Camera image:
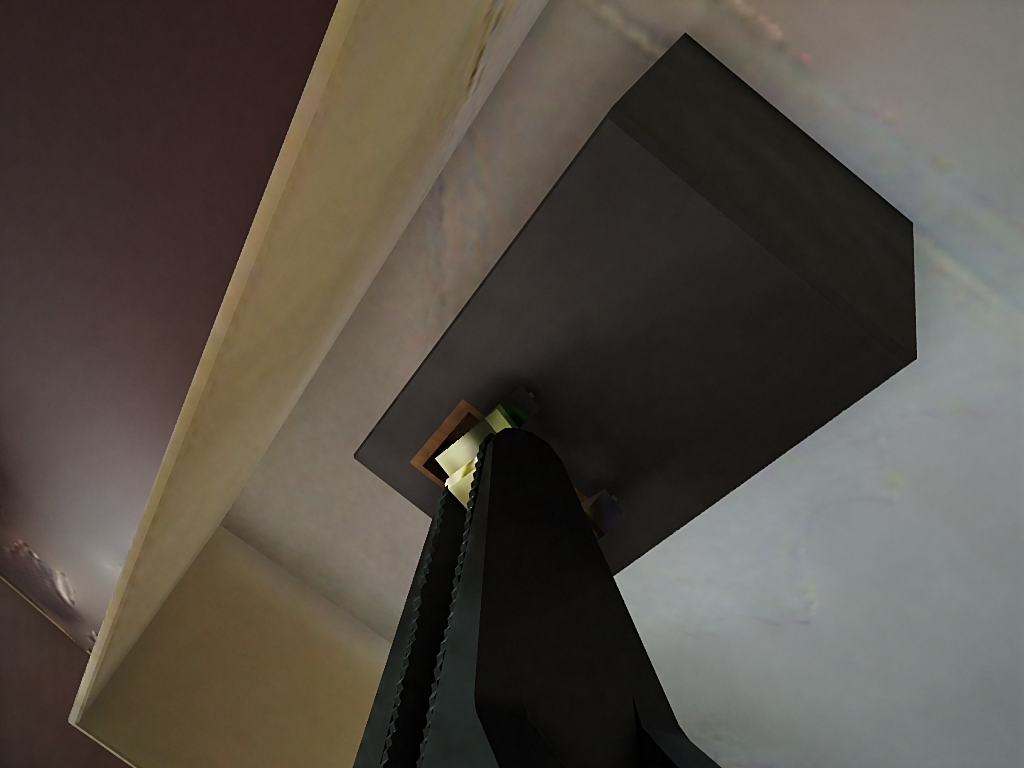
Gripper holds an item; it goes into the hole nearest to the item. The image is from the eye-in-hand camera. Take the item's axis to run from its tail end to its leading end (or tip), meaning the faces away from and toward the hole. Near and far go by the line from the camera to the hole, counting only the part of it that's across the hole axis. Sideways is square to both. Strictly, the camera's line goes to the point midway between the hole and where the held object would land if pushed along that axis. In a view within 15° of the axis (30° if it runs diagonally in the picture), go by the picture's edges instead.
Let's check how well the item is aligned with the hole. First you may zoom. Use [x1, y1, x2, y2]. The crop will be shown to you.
[290, 170, 820, 700]
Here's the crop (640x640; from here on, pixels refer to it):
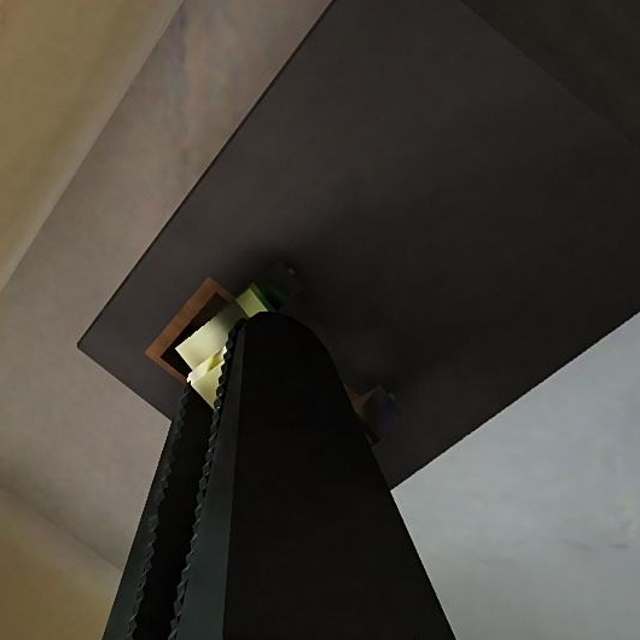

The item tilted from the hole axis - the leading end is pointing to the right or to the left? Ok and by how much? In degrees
right, 11.0 degrees

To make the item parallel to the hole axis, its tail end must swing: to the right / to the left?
right

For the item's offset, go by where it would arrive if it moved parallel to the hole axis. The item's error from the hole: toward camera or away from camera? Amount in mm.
Toward camera, 8 mm.

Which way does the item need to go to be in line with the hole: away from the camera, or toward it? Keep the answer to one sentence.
It needs to go away from the camera.

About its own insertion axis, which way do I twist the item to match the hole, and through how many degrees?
Counterclockwise, through 6.9 degrees.

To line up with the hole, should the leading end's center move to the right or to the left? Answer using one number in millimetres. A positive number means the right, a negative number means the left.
-3

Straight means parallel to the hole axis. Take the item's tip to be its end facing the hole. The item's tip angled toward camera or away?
away

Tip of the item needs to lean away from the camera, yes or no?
No
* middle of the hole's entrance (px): (259, 383)
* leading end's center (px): (313, 353)
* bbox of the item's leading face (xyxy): [235, 267, 395, 433]
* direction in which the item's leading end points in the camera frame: [0.51, -0.39, 0.77]
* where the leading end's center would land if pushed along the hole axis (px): (318, 342)
